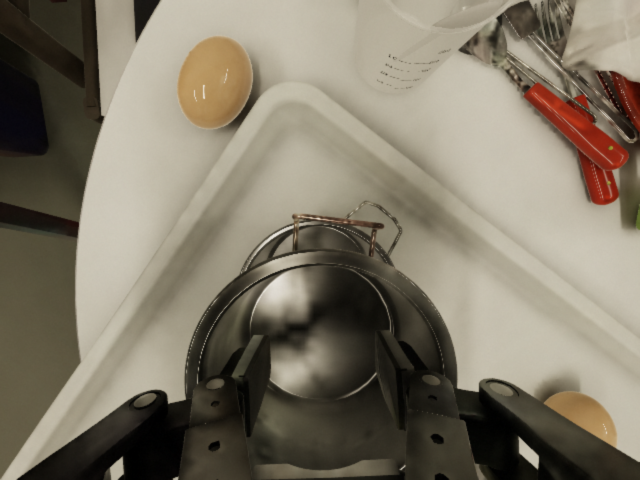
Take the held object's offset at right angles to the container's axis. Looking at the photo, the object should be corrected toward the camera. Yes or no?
Yes
